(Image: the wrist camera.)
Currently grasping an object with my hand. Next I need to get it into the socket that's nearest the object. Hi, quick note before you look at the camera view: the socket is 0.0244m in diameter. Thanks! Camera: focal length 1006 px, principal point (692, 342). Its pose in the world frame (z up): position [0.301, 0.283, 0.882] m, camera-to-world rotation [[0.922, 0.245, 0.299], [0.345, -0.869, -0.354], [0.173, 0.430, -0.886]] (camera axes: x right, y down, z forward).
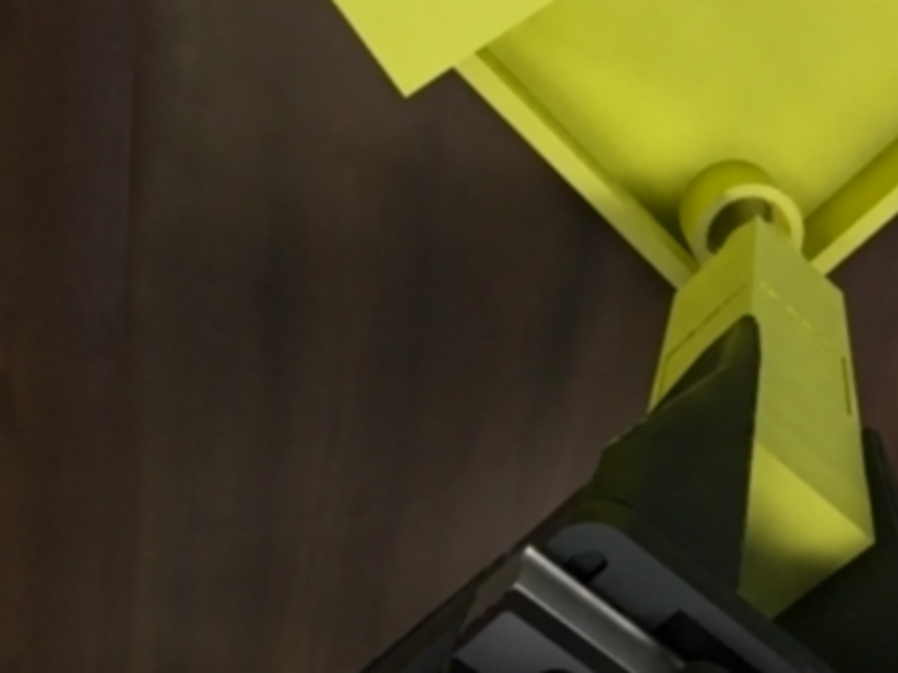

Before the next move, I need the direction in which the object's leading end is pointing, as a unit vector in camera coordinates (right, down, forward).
[0.08, -0.45, 0.89]

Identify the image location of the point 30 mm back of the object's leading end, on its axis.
(757, 301)

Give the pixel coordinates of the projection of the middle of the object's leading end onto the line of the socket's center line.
(758, 253)

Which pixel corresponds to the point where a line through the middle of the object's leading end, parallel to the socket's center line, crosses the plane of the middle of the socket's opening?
(749, 240)

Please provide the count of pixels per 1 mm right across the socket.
3.4

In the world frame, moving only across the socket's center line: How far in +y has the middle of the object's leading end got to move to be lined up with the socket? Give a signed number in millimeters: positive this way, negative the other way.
+0.6

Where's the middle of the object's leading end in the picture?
(759, 255)

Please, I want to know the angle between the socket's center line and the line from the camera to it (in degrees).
23.9 deg

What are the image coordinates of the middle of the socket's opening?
(748, 238)

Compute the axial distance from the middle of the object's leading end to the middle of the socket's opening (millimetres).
12.1 mm

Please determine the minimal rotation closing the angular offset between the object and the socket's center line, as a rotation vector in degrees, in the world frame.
[-6, 13, 0]

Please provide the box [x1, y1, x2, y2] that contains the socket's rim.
[706, 196, 791, 278]

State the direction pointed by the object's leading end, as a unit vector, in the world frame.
[0.23, 0.11, -0.97]

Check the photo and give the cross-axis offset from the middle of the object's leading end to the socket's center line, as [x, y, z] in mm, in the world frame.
[-0.4, 0.6, 0.0]

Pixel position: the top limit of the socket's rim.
(750, 196)

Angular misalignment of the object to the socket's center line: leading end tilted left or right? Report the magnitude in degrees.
right, 14.5 deg
